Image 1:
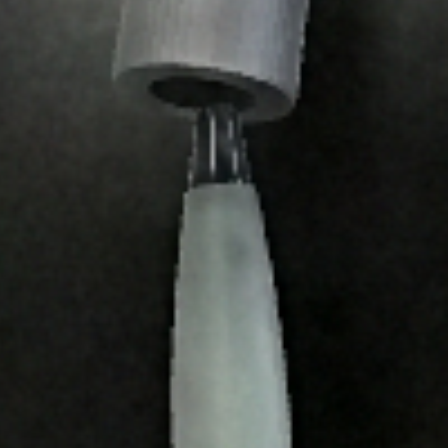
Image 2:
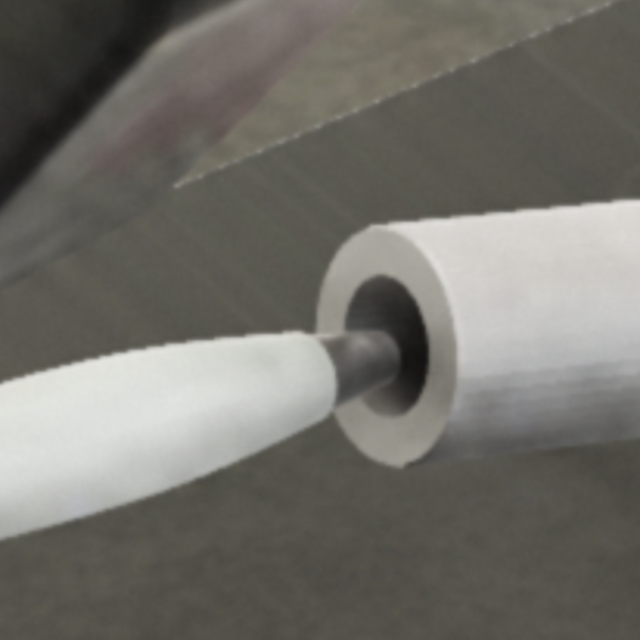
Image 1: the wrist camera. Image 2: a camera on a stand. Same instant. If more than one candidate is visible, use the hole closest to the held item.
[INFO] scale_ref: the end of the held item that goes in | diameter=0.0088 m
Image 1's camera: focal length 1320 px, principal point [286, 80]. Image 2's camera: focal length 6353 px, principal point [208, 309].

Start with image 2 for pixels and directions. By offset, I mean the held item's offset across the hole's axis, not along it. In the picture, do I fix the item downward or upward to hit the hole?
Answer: Fix it upward in the picture.
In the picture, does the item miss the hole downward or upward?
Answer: It misses downward in the picture.
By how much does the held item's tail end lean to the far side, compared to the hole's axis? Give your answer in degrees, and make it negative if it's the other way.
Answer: -8
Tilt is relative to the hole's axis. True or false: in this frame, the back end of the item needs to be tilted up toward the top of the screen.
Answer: True
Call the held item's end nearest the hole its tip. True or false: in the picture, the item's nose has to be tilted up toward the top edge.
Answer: False
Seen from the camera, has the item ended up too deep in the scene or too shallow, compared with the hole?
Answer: Too shallow
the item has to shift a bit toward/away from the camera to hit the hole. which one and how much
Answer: away, 1.4 mm
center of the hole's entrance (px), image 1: [203, 95]
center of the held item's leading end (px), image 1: [216, 108]
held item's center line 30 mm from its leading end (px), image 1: [231, 422]
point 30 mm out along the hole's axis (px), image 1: [159, 404]
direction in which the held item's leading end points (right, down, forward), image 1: [-0.06, -0.95, 0.30]
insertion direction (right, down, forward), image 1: [0.11, -0.94, 0.31]
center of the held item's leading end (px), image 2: [384, 355]
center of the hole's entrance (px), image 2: [385, 346]
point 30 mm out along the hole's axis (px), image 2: [56, 383]
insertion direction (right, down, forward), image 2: [0.82, -0.09, 0.57]
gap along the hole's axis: 1.3 mm
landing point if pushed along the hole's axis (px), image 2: [397, 354]
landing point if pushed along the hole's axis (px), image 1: [218, 96]
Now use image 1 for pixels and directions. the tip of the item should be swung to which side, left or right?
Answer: right
